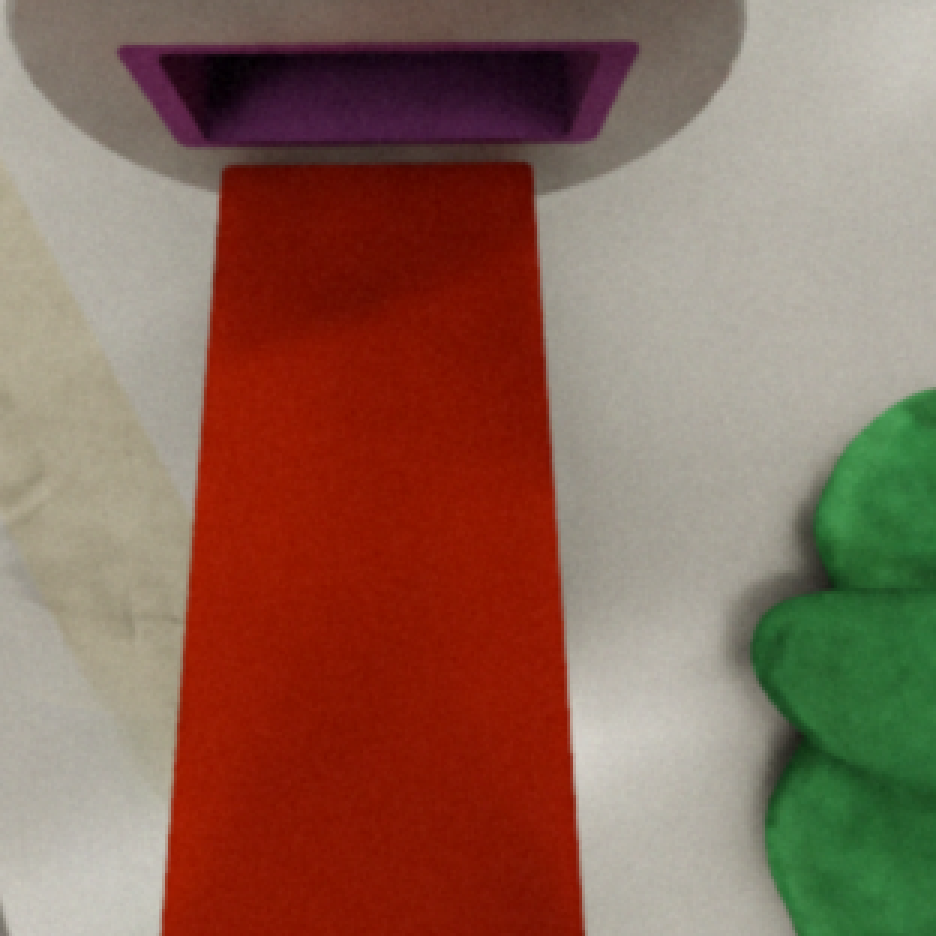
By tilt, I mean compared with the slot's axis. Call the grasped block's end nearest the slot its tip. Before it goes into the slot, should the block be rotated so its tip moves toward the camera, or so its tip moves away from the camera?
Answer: It should be rotated so its tip moves toward the camera.
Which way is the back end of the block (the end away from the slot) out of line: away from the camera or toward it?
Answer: Toward it
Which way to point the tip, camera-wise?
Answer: Toward the camera.
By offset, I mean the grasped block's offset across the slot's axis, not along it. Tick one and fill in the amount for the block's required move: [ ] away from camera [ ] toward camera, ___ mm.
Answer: Toward camera, 14.7 mm
